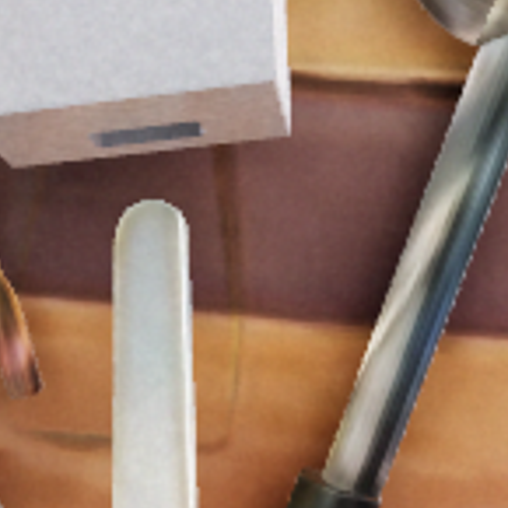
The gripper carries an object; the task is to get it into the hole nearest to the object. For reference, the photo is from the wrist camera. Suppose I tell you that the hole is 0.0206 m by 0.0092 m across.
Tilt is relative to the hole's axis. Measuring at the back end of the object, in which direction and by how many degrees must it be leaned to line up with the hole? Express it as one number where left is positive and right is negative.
-2°

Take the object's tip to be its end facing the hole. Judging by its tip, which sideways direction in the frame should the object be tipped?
Left

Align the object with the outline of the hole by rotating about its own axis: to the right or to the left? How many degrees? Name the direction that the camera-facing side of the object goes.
right, 15°
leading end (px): [150, 201]
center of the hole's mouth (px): [146, 134]
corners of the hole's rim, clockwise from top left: [85, 134], [198, 120], [206, 135], [97, 148]
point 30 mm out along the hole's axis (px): [154, 298]
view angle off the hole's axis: 73°
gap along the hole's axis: 12.2 mm
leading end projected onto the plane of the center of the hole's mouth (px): [147, 135]
